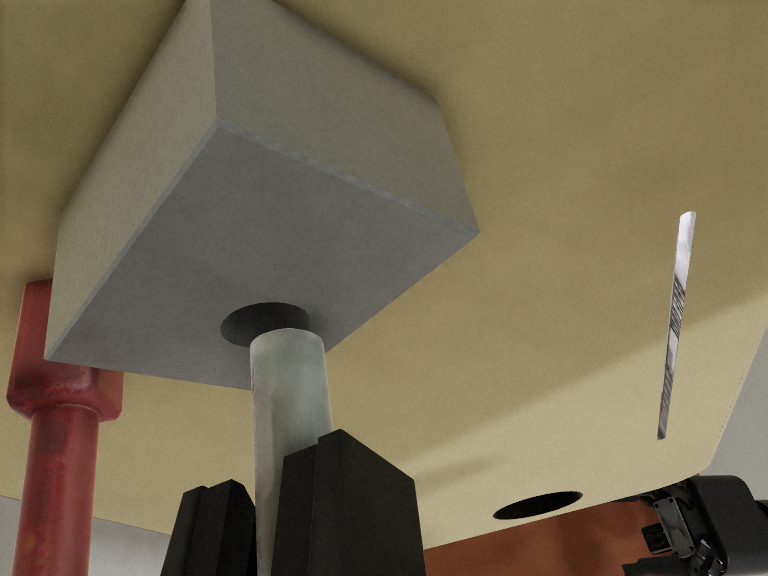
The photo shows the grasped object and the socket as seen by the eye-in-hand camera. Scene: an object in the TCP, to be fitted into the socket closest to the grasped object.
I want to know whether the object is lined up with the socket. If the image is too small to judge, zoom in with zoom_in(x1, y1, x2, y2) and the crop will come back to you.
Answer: zoom_in(170, 220, 400, 450)
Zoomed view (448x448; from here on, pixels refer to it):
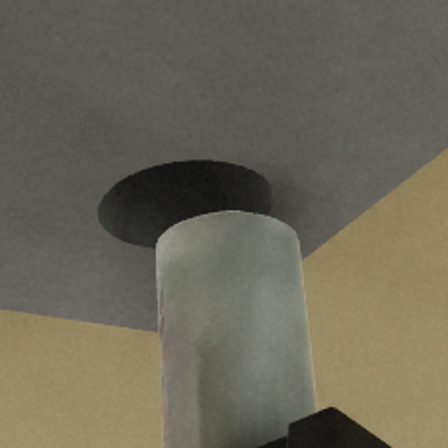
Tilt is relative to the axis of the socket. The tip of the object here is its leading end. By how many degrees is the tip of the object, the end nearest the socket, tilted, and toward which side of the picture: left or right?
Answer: 3° to the right
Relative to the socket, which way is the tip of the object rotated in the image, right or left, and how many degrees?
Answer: Right, 3 degrees
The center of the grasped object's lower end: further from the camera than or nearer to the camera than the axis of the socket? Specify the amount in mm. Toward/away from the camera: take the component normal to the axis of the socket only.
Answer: 2.0 mm further
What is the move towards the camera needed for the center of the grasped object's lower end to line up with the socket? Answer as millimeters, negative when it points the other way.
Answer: 2.0
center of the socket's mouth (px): (187, 207)
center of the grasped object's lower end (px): (227, 233)
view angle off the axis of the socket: 60 deg
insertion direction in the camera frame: [-0.18, -0.83, 0.53]
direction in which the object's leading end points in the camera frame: [-0.13, -0.84, 0.53]
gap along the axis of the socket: 2.6 mm
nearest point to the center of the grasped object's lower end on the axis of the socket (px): (189, 228)
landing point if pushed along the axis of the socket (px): (224, 212)
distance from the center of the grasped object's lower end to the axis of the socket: 4.3 mm
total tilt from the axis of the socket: 3 deg
